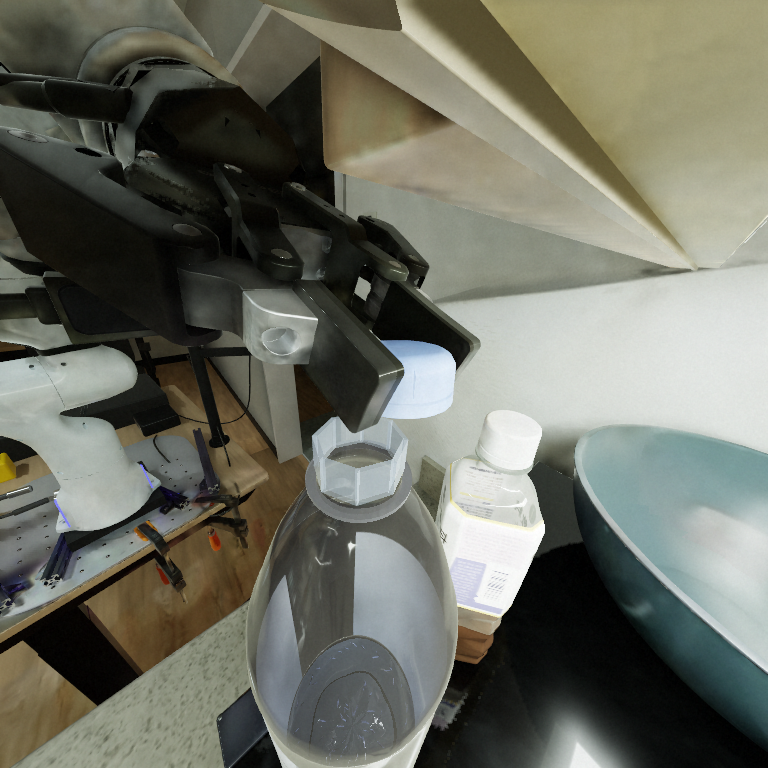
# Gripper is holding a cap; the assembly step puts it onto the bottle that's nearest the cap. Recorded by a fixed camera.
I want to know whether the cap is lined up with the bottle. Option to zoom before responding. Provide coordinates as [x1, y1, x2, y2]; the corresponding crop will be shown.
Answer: [270, 220, 550, 500]
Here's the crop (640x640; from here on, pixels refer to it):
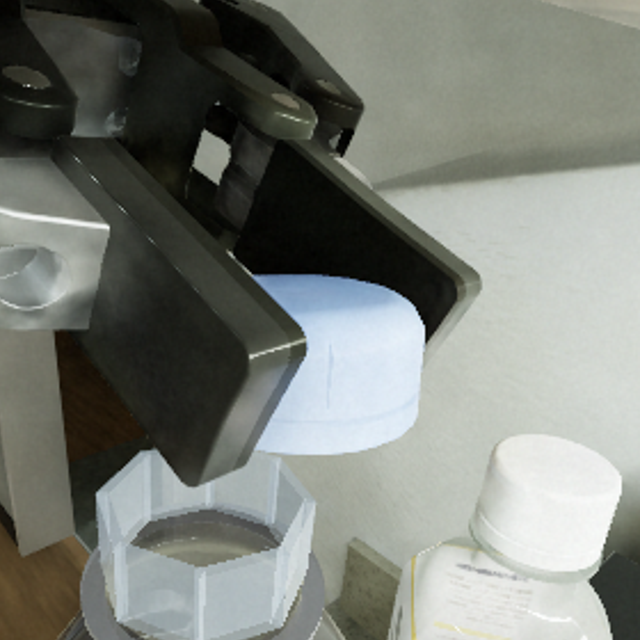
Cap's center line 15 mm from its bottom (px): (299, 291)
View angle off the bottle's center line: 53°
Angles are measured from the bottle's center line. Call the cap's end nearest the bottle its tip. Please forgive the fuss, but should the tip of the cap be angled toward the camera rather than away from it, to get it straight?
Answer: No
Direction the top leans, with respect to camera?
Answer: Away from the camera.
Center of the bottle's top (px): (207, 496)
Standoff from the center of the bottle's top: 7.9 mm
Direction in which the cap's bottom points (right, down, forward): [-0.02, 0.94, 0.33]
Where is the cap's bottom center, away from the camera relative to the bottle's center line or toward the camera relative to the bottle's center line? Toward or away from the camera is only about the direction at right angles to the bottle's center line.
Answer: Away
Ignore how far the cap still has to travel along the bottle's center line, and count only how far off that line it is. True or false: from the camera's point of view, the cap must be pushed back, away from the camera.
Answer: False
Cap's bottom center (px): (294, 401)
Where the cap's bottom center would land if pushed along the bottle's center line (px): (290, 451)
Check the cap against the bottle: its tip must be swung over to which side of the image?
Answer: Left
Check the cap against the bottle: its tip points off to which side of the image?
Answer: Right
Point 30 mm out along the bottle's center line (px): (212, 257)
